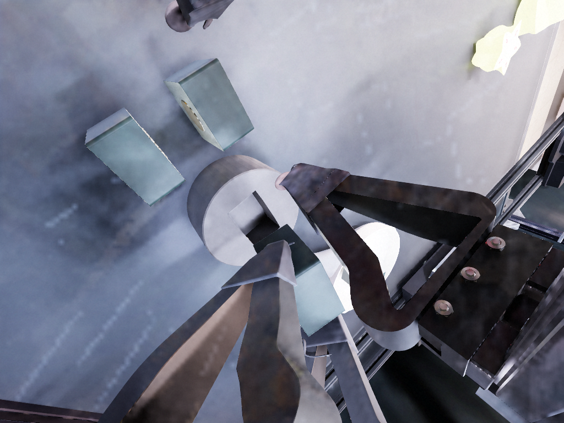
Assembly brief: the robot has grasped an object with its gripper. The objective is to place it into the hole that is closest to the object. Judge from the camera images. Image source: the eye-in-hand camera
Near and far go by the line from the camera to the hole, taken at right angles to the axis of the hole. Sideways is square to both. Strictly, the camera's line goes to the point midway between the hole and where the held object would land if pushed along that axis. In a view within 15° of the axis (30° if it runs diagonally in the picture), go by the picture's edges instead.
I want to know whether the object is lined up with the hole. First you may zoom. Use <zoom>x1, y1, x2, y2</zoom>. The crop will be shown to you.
<zoom>170, 150, 380, 360</zoom>
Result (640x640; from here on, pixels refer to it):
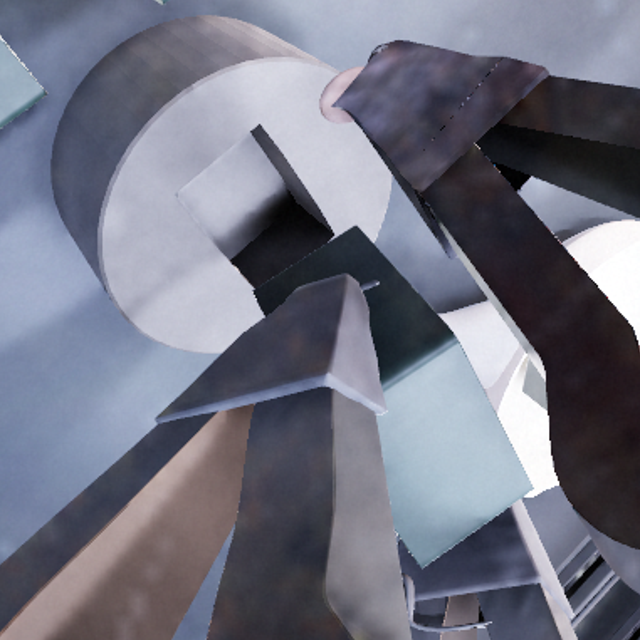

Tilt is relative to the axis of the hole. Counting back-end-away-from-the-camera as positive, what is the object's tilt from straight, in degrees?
-12 degrees

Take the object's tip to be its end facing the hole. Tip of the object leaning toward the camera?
No

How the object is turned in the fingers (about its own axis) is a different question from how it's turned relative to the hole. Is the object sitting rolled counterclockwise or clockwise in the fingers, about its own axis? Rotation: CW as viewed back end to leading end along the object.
Clockwise

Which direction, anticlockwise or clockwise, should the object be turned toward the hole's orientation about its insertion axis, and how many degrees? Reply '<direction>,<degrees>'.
anticlockwise,5

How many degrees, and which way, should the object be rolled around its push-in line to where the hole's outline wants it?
5° counterclockwise.

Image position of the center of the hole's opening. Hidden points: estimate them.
(262, 216)

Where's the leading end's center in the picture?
(346, 326)

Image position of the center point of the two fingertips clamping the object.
(384, 368)

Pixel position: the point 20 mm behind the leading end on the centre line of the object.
(390, 391)

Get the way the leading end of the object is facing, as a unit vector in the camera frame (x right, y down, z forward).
[-0.35, -0.36, 0.86]

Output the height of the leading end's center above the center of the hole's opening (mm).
37.2

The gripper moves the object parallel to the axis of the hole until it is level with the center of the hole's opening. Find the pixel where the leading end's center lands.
(252, 233)
